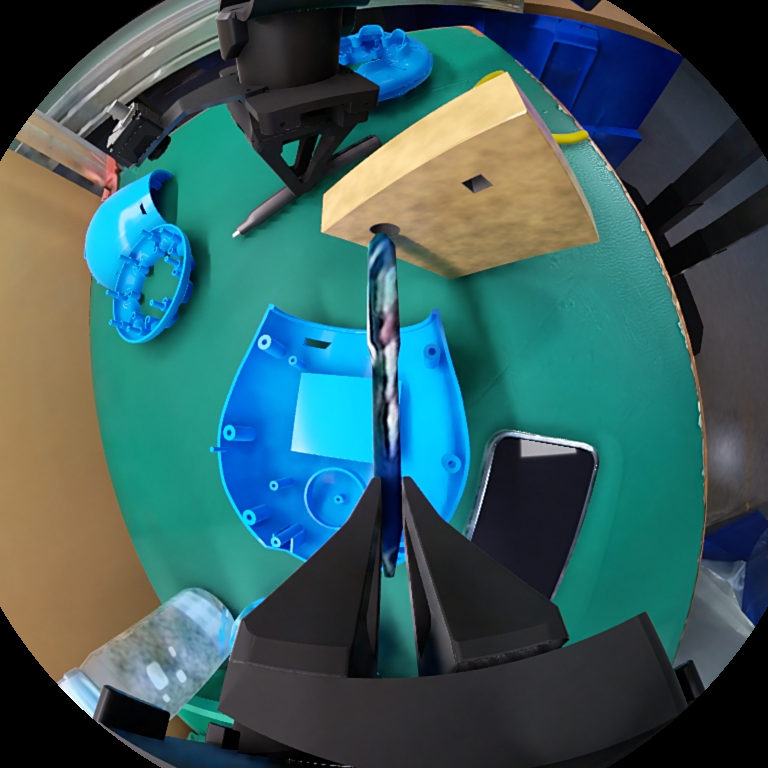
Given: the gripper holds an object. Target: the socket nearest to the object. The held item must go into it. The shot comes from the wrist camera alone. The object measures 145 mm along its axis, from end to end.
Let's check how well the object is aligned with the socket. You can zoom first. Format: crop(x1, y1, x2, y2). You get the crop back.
crop(300, 190, 440, 330)
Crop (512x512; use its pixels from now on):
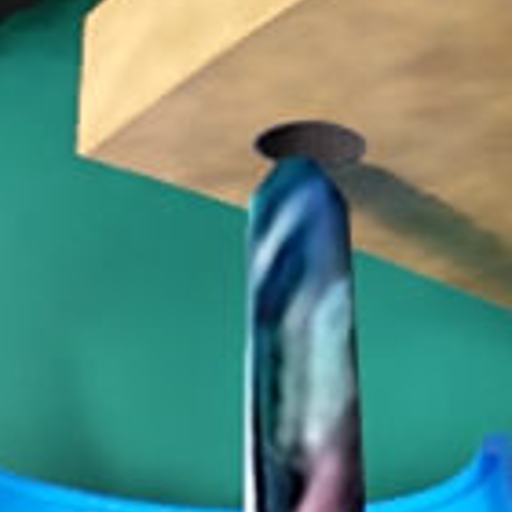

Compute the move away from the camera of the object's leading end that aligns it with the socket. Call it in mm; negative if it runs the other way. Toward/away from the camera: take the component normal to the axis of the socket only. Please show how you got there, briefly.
Leading end at [298, 166], socket at [310, 145]
Gap along the axis ≈ 3.2 mm
Pushed straight in, it lands at [297, 144]
Its miss has a component of 1.5 px towards the camera
Scale that way ≈ 3.99 px/mm
Offset = 1.5 / 3.99 = 0.4 mm
=> 0.4

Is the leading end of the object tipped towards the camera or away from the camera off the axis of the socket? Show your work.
If it were straight, the object would be seen about 61° from end-on
It's seen about 55° from end-on
Its rear end leans 61 - 55 = 6° towards the camera, so its leading end points away from the camera
=> Away
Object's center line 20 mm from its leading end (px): [301, 306]
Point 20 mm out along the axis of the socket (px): [314, 290]
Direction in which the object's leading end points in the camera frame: [-0.02, -0.99, 0.13]
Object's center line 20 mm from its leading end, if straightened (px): [302, 313]
